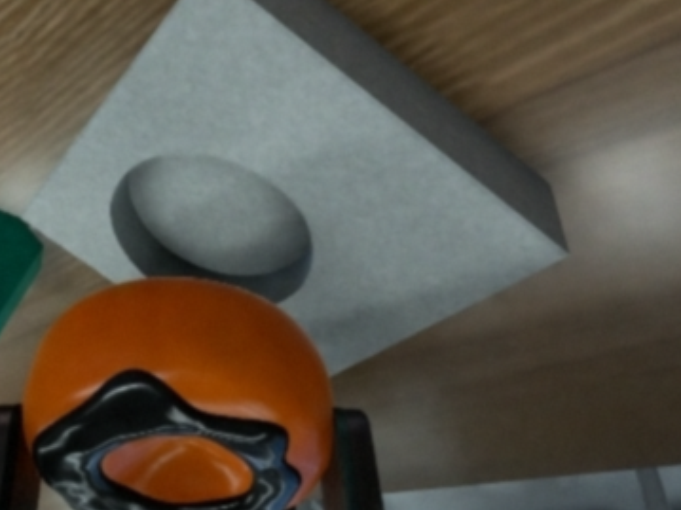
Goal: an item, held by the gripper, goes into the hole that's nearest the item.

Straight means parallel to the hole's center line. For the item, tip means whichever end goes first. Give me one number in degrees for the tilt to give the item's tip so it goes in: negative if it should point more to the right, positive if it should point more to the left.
-15°
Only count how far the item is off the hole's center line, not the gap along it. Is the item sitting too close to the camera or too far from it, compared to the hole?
Too close
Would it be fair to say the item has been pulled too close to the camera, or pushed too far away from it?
pulled
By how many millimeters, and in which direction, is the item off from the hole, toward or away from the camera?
17.6 mm toward the camera
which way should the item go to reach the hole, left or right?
left
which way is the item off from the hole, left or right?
right
